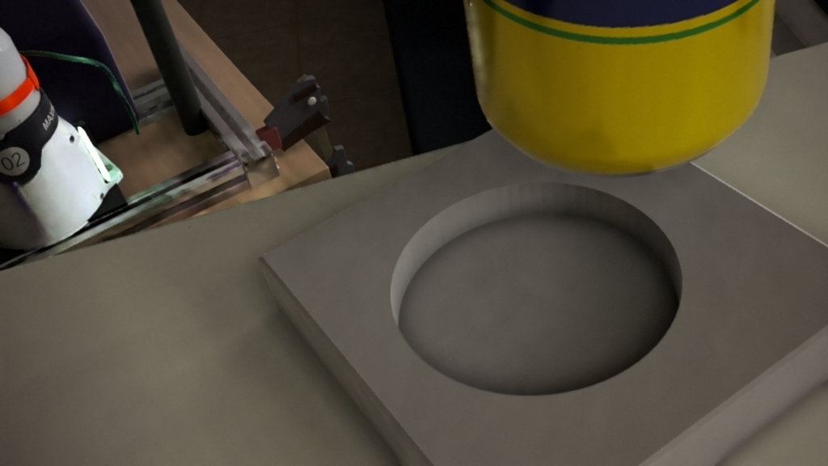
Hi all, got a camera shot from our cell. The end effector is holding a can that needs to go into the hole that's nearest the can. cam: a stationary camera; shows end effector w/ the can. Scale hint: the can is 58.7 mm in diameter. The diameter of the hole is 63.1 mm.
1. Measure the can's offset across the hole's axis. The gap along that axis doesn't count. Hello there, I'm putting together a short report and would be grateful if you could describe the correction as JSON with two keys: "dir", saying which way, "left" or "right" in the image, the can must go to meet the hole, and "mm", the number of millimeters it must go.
{"dir": "left", "mm": 20}

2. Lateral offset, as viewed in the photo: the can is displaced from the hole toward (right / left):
Right

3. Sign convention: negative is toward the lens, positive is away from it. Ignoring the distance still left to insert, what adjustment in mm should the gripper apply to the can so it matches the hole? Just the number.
-24
